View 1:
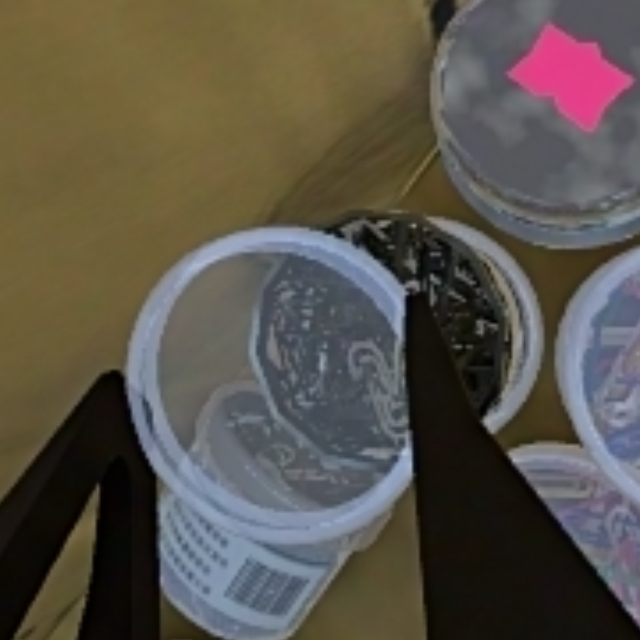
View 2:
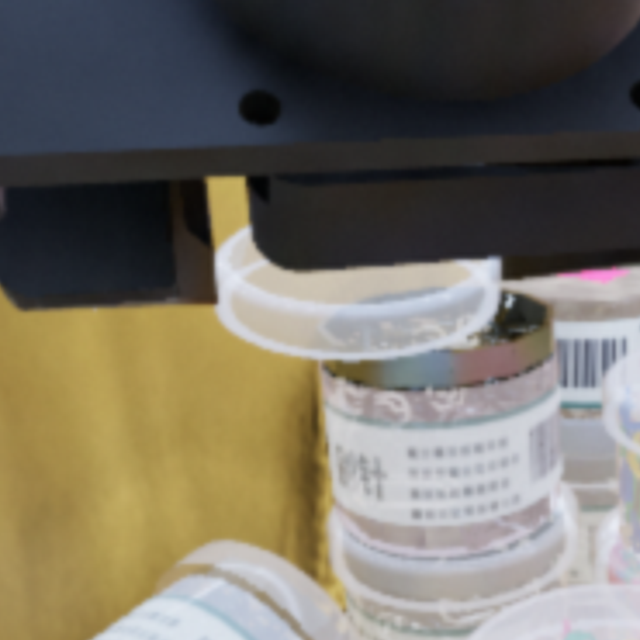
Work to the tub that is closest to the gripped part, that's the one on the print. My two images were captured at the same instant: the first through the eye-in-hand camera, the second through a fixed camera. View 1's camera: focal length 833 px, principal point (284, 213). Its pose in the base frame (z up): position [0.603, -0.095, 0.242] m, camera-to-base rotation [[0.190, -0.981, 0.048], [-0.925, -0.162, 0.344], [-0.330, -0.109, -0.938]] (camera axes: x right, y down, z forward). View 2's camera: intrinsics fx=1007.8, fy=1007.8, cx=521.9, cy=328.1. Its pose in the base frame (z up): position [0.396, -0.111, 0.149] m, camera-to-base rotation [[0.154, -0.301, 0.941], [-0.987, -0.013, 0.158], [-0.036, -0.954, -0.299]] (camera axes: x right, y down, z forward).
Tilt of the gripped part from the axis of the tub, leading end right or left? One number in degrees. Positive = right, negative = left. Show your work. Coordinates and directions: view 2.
Leading end at (360, 293)
10 mm back along its center line: (358, 246)
If it were straight, that would be at (355, 243)
The difference has a component of 2.9 px right
At about 5.19 px/mm, that's 2.9 / 5.19 = 0.6 mm
Its rear end leans asin(0.6 / 10) = 3° that way, so its leading end points left
Answer: -3
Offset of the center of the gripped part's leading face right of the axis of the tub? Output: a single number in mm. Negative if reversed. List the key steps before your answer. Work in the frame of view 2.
Leading end at (360, 293), tub at (437, 316)
Gap along the axis ≈ 7.7 mm
Pushed straight on, it lands at (363, 330)
Its miss has a component of 74.5 px left
Scale that way ≈ 4.93 px/mm
Offset = 74.5 / 4.93 = 15.1 mm
Answer: -15.1
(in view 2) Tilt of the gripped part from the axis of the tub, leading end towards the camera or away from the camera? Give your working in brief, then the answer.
If it were straight, the gripped part would be seen about 75° from end-on
It's seen about 65° from end-on
Its rear end leans 75 - 65 = 10° towards the camera, so its leading end points away from the camera
Answer: Away
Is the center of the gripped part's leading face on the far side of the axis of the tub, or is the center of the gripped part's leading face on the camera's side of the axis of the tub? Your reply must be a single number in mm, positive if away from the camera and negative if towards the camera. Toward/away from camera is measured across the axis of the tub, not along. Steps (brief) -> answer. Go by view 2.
View 2: leading end at (360, 293), tub at (437, 316)
View 1: leading end at (283, 378), tub at (371, 338)
Let g be the gap along the axis, d the offset away from view 2's camera, and s the offset to the right in view 2
s ≈ -15.1 mm
In view 2 it looks 5.6 mm out along the axis: 0.96 g + 0.28 d + 0.01 s = 5.6
In view 1 it looks 4.9 mm across the axis (down is positive): -1.0 d + 0.05 s = 4.9
Solving: g = 7.6 mm, d = -5.7 mm
Answer: -5.7
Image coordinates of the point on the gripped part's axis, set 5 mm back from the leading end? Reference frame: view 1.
(276, 385)
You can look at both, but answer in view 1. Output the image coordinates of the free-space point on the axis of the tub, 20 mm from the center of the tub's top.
(342, 342)
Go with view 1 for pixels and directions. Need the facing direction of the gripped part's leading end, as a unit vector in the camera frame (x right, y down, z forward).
[0.26, -0.06, 0.96]
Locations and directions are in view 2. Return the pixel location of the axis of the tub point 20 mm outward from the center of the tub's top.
(431, 221)
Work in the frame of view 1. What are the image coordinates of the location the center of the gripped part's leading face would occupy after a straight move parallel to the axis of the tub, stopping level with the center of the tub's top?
(297, 375)
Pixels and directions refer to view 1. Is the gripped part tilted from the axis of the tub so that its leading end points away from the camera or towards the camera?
Away
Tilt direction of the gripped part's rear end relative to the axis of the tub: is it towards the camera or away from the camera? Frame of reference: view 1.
Towards
